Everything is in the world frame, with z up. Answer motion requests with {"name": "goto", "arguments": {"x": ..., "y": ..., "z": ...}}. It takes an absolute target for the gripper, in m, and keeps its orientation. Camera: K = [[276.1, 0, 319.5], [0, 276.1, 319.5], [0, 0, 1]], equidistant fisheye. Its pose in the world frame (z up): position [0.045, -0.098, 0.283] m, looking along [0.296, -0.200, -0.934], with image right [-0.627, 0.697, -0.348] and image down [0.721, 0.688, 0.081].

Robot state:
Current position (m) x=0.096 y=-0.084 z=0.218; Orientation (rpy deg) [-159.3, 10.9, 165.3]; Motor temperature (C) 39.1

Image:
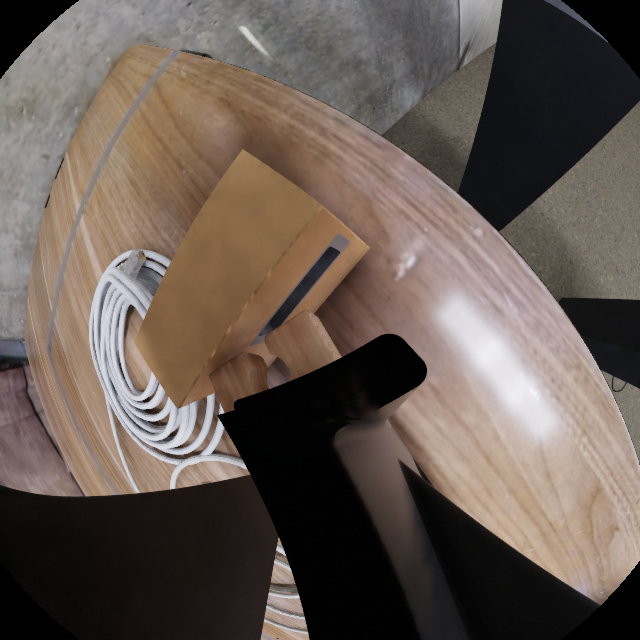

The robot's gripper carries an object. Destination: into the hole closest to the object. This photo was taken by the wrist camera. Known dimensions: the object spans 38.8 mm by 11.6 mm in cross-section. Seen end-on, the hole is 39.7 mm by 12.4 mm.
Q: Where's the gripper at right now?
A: x=0.096 y=-0.084 z=0.218

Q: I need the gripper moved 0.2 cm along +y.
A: {"name": "goto", "arguments": {"x": 0.096, "y": -0.082, "z": 0.218}}
